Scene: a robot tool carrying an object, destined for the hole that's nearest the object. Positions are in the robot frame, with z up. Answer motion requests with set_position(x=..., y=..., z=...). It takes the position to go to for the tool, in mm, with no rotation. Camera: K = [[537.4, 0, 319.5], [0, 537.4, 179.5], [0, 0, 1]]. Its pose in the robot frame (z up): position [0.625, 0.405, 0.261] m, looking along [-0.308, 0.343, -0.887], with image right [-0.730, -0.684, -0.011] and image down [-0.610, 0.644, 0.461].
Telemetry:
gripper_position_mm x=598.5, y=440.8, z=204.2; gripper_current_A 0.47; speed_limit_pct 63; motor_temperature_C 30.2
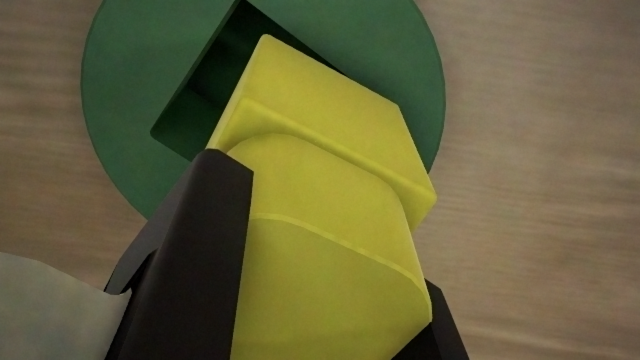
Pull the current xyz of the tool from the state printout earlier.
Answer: x=598.5, y=440.8, z=204.2
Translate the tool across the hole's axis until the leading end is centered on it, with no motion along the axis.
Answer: set_position(x=604.8, y=445.2, z=204.2)
